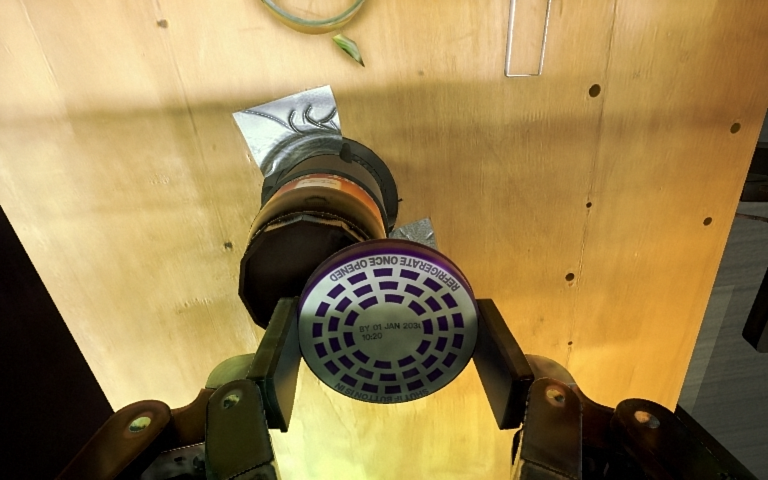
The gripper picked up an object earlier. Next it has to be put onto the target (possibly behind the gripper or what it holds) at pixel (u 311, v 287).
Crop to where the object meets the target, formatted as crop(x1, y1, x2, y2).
crop(120, 20, 580, 480)
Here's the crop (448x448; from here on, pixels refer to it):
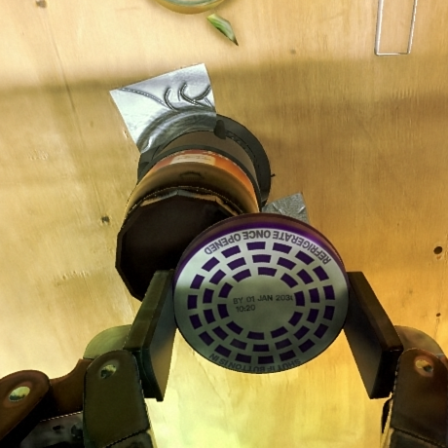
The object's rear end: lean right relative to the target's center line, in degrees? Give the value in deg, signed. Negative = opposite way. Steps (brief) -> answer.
Leading end at [260, 292]
10 mm back along its center line: [261, 308]
If it were straight, that would be at [263, 308]
The difference has a component of 2.1 px left
At about 2.79 px/mm, that's 2.1 / 2.79 = 0.8 mm
Its rear end leans asin(0.8 / 10) = 5° that way, so its leading end points right
So: -5
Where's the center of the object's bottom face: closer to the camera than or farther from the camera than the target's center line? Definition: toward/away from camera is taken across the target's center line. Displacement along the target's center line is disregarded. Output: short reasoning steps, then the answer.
Leading end at [260, 292], target at [186, 260]
Gap along the axis ≈ 20.2 mm
Pushed straight on, it lands at [255, 265]
Its miss has a component of 4.9 px farther from the camera
Scale that way ≈ 2.01 px/mm
Offset = 4.9 / 2.01 = 2.4 mm
So: Farther
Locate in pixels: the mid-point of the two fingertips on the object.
[259, 277]
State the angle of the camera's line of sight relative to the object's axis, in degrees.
35
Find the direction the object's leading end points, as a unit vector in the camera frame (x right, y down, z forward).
[-0.02, -0.37, 0.93]
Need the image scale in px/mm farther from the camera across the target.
2.1
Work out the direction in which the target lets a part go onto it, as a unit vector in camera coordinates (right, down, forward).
[-0.09, -0.36, 0.93]
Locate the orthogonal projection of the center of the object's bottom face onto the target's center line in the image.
[180, 287]
